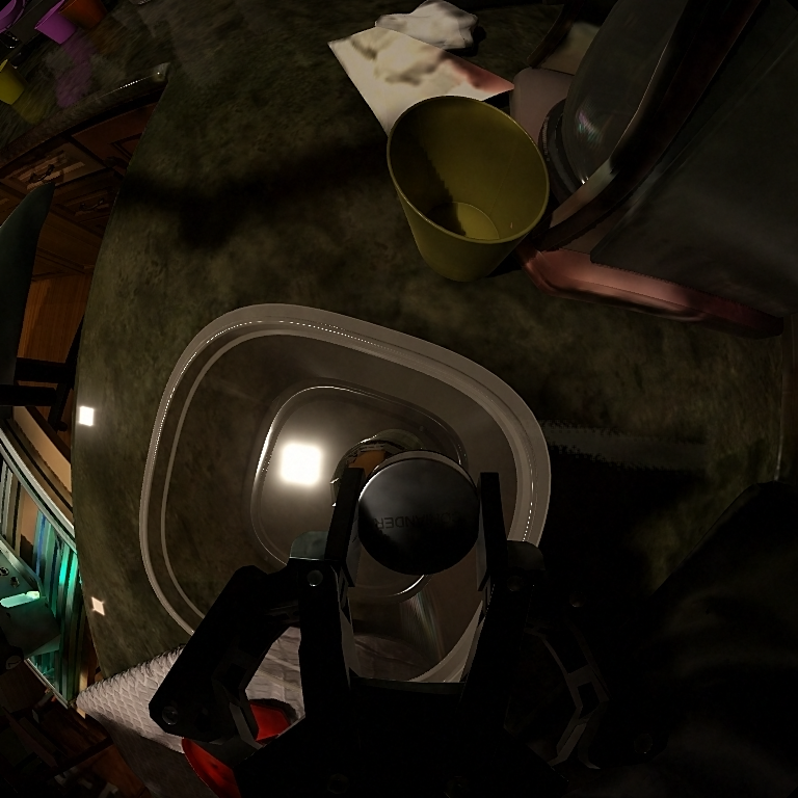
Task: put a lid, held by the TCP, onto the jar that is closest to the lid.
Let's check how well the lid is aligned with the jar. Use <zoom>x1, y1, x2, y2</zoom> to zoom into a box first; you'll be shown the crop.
<zoom>240, 330, 550, 640</zoom>
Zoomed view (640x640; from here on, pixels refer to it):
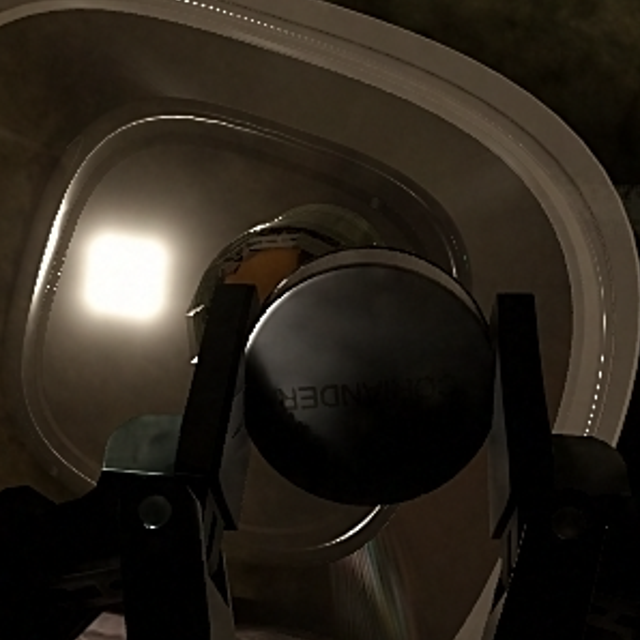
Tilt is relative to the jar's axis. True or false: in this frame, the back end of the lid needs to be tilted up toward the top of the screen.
True
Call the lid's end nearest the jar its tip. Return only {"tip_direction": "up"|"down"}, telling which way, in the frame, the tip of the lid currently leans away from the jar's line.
{"tip_direction": "up"}
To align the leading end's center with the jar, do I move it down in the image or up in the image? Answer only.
up
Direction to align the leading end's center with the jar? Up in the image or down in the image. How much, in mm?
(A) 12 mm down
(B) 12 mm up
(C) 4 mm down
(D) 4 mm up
D
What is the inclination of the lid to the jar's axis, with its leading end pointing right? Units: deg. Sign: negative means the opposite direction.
0.2
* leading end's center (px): (369, 365)
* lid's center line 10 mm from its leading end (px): (367, 383)
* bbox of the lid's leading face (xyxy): [248, 244, 493, 475]
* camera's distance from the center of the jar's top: 15.3 cm
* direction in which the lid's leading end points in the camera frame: [0.09, -0.03, 1.00]
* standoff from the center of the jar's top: 8 mm
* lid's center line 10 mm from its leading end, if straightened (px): (367, 380)
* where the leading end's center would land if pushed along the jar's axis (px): (371, 354)
